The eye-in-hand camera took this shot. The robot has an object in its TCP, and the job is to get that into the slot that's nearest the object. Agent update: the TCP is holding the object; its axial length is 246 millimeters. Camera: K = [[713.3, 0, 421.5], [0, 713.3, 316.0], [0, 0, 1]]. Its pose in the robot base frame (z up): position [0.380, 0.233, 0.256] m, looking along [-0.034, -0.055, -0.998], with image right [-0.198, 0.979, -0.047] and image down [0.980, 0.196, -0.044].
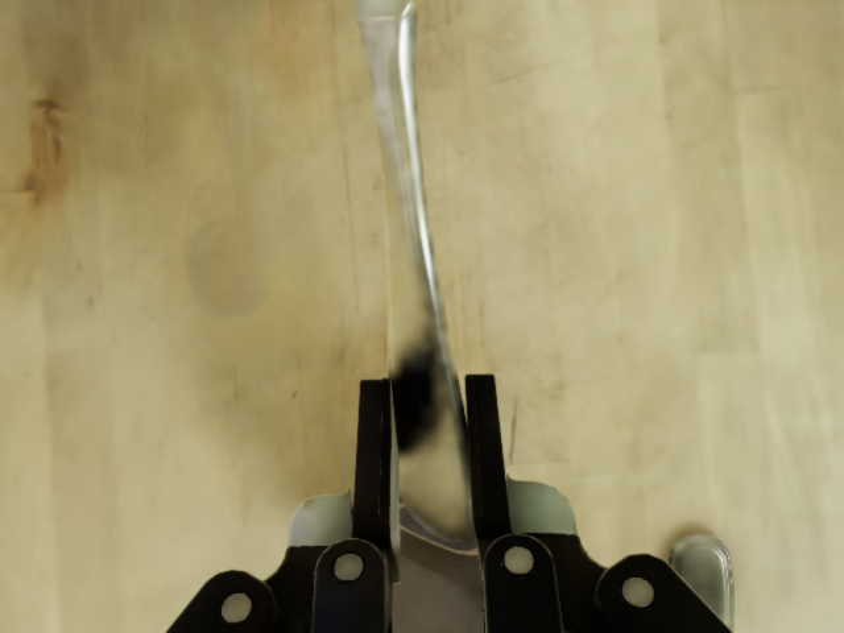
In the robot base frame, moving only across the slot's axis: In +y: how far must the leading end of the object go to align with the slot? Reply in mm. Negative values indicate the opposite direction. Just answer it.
-1.8

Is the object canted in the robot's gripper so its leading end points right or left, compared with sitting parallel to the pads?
Right

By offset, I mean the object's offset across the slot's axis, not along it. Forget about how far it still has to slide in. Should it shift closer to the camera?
No

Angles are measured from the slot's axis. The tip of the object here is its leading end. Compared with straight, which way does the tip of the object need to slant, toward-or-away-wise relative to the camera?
Toward the camera

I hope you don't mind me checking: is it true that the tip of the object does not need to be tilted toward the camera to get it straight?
No

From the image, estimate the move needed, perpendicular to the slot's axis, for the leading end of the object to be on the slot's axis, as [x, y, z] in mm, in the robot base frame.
[-2.2, -1.8, -7.2]

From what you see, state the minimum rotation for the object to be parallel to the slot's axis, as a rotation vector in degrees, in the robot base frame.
[4, -13, 0]

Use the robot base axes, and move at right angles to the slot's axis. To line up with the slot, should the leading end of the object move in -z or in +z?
-z

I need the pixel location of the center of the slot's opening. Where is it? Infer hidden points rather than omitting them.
[435, 527]

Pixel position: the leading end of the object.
[438, 530]

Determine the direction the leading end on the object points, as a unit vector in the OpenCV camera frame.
[0.09, 0.85, 0.52]

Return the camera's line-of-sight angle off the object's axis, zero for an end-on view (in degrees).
42 deg

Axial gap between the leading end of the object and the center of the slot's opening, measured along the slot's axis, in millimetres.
4.3 mm

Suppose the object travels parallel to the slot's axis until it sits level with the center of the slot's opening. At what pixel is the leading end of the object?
[440, 545]

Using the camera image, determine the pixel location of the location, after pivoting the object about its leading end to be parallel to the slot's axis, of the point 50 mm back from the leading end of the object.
[418, 335]
